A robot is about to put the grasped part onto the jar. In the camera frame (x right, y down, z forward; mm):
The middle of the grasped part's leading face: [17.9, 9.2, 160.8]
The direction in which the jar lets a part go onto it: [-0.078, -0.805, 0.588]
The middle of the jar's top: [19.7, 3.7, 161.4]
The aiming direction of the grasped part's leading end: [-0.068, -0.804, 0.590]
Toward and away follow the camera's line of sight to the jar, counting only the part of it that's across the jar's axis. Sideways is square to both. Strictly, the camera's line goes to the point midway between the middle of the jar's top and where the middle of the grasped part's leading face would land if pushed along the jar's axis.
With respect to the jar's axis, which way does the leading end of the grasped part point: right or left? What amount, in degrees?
0.5 degrees right

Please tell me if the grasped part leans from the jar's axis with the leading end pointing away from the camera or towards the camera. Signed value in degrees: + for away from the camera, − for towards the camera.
0.2

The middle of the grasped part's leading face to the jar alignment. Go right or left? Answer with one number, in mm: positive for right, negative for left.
2.6

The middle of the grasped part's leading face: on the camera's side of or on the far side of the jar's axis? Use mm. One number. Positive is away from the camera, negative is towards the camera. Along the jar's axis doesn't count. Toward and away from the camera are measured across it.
2.3
